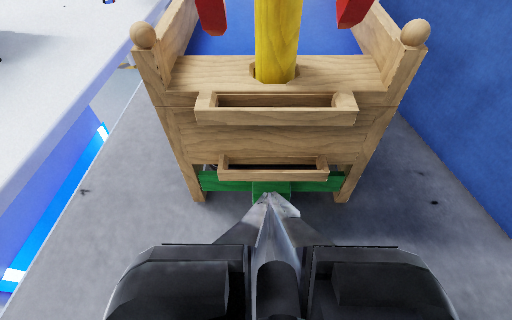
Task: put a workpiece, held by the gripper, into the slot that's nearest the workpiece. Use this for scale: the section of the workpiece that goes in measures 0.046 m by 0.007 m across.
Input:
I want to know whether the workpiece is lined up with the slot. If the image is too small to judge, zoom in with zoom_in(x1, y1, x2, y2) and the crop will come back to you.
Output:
zoom_in(150, 0, 370, 220)
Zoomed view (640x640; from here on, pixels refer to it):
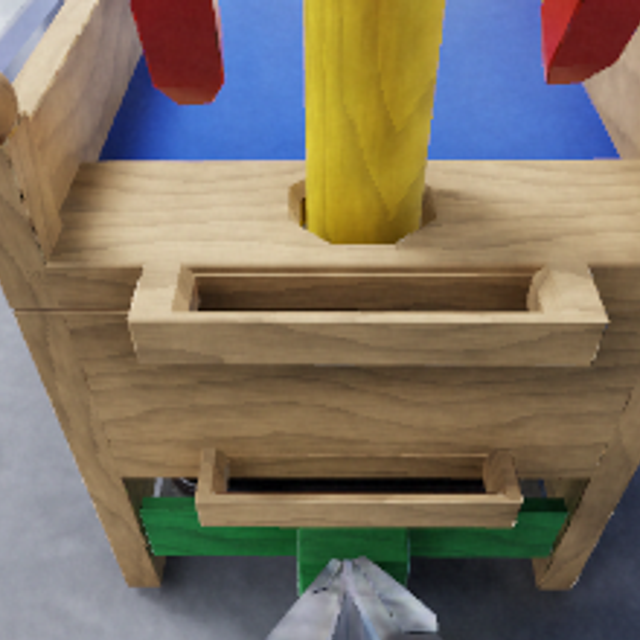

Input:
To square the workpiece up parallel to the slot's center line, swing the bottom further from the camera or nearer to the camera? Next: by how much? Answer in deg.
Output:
Nearer, 30°

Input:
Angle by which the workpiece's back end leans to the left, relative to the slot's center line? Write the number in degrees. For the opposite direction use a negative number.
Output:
-4

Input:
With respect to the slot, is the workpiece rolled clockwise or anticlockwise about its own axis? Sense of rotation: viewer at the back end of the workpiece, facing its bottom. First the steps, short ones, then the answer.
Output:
Across its bottom, its midline runs from [172, 90] to [583, 68]
Matched to the slot, that would run from [172, 74] to [584, 84]
So it's rolled about 5° anticlockwise
Answer: Anticlockwise

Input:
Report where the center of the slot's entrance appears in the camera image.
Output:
[364, 286]

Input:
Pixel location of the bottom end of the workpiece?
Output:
[379, 79]

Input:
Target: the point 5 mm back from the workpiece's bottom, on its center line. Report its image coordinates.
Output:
[384, 44]

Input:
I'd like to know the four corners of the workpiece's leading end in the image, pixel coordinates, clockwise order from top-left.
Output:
[171, 70], [580, 48], [586, 88], [173, 111]

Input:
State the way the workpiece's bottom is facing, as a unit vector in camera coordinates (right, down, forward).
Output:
[-0.01, 0.17, 0.99]

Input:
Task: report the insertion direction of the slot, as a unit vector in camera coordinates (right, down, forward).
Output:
[0.01, 0.63, 0.77]

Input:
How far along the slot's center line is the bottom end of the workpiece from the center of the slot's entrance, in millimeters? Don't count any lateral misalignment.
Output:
26.4 mm

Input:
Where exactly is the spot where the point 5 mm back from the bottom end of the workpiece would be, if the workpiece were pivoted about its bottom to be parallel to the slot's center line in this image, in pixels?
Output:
[382, 27]

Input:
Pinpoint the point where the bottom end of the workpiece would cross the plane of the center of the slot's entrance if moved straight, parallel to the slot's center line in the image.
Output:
[366, 285]

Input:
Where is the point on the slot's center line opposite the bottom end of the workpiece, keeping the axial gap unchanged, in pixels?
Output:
[376, 79]

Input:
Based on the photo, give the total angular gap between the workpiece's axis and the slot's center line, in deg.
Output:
30°
